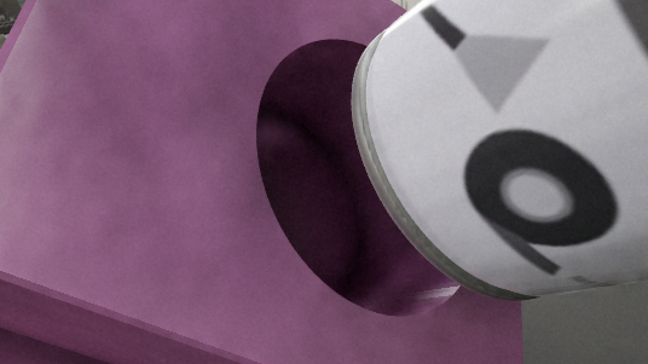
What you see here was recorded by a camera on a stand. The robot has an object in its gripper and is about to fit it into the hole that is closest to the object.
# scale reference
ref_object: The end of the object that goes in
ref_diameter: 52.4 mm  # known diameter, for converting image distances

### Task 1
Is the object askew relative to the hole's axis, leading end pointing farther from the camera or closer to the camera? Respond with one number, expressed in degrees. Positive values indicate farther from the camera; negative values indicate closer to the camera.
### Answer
0.6

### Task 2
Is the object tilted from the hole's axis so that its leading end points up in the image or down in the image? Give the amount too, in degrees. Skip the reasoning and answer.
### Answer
Down, 3.7°

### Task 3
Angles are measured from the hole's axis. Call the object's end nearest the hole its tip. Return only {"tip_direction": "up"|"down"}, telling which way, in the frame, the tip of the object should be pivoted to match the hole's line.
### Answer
{"tip_direction": "up"}

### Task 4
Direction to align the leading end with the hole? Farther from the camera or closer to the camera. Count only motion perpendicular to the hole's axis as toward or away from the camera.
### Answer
Closer

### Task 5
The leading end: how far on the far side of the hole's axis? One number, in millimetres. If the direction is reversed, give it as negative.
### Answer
9
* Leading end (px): (467, 151)
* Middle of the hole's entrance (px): (377, 167)
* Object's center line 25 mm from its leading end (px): (614, 84)
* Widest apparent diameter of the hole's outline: 293 px
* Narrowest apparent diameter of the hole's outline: 199 px
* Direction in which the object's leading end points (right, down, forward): [-0.41, 0.38, 0.83]
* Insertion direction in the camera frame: [-0.44, 0.33, 0.83]
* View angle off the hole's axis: 49.3°
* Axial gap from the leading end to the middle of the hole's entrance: 12 mm
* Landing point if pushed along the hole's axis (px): (414, 171)
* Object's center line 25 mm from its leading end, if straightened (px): (621, 94)
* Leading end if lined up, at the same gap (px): (428, 146)
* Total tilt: 3.7°
